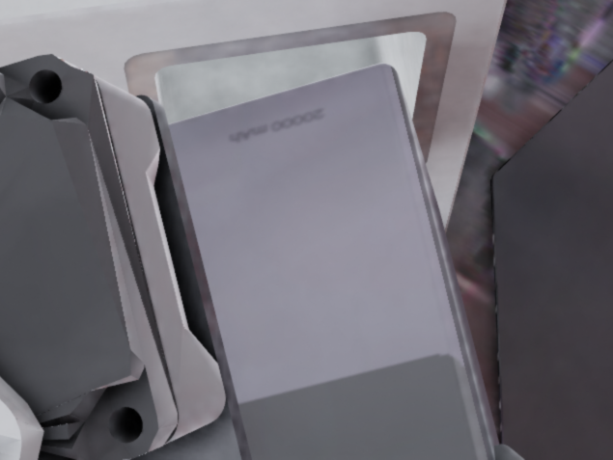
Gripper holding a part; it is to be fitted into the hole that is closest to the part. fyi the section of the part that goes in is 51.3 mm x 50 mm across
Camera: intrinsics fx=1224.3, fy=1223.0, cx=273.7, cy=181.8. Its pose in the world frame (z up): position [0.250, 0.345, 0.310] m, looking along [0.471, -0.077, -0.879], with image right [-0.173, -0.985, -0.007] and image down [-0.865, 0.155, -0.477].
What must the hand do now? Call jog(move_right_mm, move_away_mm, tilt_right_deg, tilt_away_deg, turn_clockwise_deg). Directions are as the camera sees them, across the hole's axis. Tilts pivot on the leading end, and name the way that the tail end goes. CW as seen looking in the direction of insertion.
jog(-0.7, -4.1, 2, 16, 14)
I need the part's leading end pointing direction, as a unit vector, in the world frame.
[0.96, -0.07, -0.26]
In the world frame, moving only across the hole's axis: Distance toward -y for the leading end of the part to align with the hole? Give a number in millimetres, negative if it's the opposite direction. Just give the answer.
-1.1
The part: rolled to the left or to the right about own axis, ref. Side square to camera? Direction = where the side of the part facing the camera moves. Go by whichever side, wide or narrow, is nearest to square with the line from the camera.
left
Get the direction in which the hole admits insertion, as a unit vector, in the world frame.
[1.00, -0.01, 0.00]
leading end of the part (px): (303, 167)
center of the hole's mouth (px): (291, 119)
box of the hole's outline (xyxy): [153, 29, 428, 196]
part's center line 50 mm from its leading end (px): (332, 352)
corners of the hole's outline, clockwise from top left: (153, 68), (428, 29), (404, 161), (174, 196)
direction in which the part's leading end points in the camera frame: [-0.09, -0.72, 0.69]
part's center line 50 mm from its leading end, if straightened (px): (347, 382)
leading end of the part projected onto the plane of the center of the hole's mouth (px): (295, 128)
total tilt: 16°
